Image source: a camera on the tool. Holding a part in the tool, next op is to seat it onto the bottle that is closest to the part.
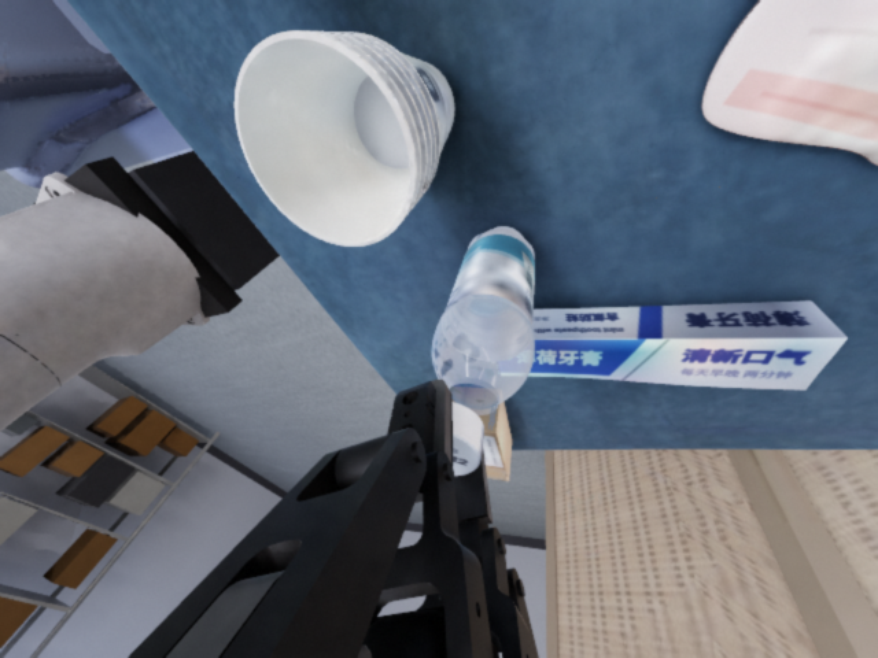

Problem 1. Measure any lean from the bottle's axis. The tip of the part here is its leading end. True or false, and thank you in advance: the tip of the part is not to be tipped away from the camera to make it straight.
True
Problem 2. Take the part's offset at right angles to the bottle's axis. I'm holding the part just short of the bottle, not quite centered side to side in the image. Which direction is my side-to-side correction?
Rightward.
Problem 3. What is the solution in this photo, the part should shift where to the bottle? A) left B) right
B
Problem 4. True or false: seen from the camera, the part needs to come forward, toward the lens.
False
